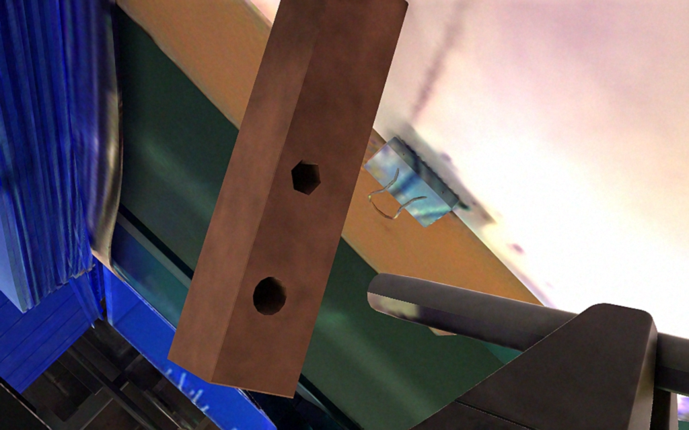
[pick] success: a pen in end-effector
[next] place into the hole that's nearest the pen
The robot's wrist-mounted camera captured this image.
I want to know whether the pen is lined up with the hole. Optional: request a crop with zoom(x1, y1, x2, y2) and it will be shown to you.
zoom(140, 50, 520, 430)
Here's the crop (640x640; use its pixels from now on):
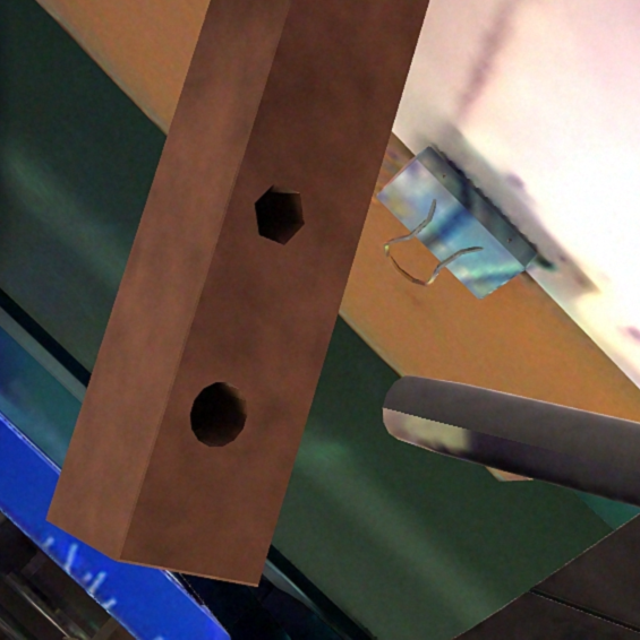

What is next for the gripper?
Tilt the pen's back end 3° towards the camera, pivoting on its leading end. Move the pen 9.1 mm down in the image and 2.2 mm towards the camera. Then push it straight in.
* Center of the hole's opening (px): (219, 414)
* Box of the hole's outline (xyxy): [190, 382, 247, 446]
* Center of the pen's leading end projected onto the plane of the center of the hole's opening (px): (244, 367)
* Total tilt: 3°
